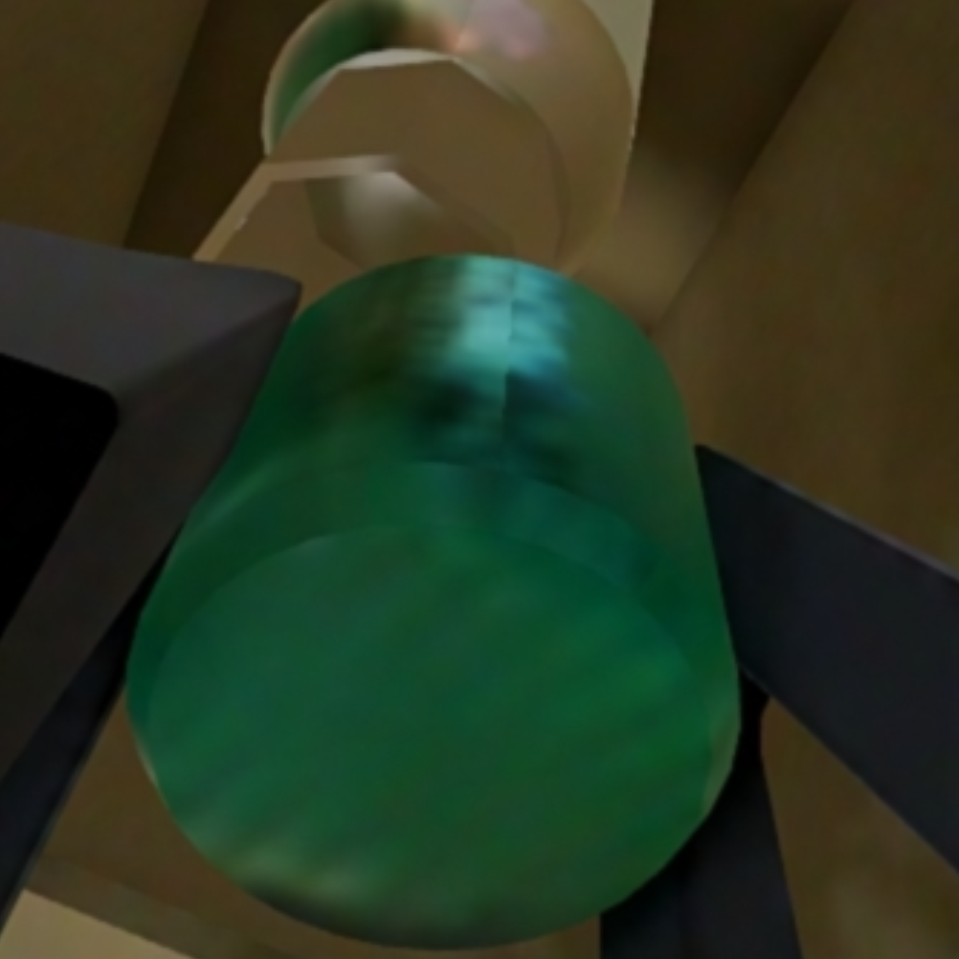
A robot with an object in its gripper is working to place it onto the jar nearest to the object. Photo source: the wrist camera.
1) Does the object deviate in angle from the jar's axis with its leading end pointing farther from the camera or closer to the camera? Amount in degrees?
5 deg farther
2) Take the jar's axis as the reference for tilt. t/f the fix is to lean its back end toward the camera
false
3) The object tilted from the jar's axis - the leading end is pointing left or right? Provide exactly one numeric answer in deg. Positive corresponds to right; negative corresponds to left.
-6
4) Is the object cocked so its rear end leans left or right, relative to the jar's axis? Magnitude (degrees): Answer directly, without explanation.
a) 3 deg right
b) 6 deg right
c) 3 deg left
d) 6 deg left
b
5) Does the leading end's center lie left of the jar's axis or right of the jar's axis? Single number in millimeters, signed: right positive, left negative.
11
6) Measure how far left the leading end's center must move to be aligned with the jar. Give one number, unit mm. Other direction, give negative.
11
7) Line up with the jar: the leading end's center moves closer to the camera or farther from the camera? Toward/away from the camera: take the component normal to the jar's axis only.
Closer
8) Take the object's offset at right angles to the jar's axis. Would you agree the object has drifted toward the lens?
No
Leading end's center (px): x=469, y=454
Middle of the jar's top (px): x=361, y=306
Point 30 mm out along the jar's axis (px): x=188, y=657
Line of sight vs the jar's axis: 38 deg
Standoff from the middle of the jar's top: 7 mm
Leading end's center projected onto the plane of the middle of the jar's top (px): x=486, y=389
